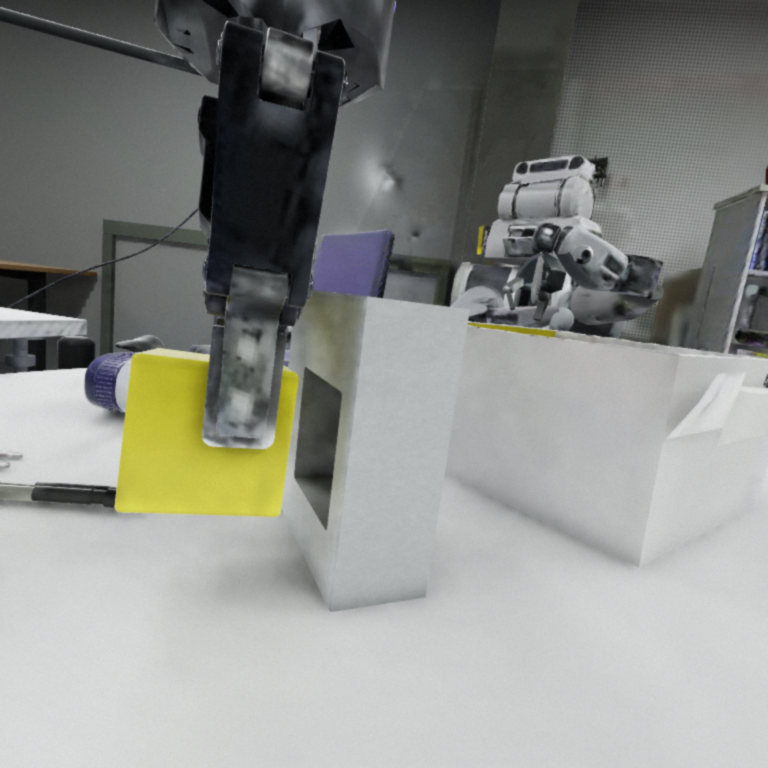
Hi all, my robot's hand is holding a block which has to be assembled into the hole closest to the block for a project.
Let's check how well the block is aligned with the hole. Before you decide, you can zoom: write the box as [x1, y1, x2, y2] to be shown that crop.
[70, 270, 370, 570]
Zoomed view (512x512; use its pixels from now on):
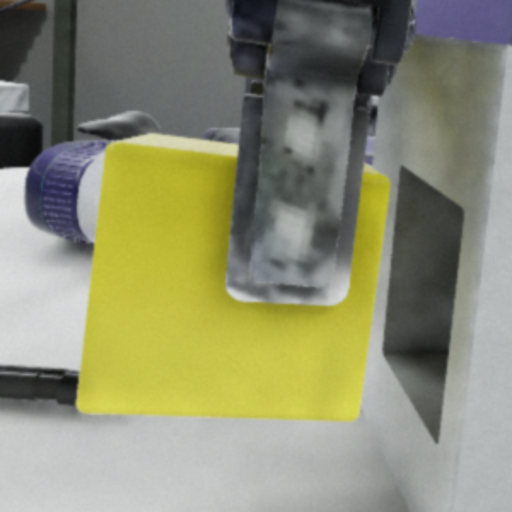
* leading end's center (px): [362, 276]
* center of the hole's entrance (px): [417, 291]
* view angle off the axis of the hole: 74°
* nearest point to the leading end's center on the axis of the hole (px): [360, 292]
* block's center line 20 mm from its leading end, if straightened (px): [268, 276]
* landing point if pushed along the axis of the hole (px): [419, 277]
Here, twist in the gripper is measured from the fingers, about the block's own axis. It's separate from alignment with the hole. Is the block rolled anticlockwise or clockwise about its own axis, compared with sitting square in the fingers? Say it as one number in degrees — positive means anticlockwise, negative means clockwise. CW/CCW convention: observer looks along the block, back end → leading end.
3
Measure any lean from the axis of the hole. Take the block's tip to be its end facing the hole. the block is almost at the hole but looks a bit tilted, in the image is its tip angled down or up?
its tip is angled down.
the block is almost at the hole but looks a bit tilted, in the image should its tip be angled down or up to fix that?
its tip should be angled up.
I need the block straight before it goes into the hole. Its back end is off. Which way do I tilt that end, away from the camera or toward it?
Toward the camera.
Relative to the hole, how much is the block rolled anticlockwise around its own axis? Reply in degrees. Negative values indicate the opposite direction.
6
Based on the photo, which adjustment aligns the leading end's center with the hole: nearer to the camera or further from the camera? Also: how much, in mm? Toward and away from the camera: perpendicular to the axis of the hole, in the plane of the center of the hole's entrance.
1 mm further
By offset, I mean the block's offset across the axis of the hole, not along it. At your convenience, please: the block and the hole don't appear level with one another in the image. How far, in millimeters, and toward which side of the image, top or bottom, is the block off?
Toward the top, 3 mm
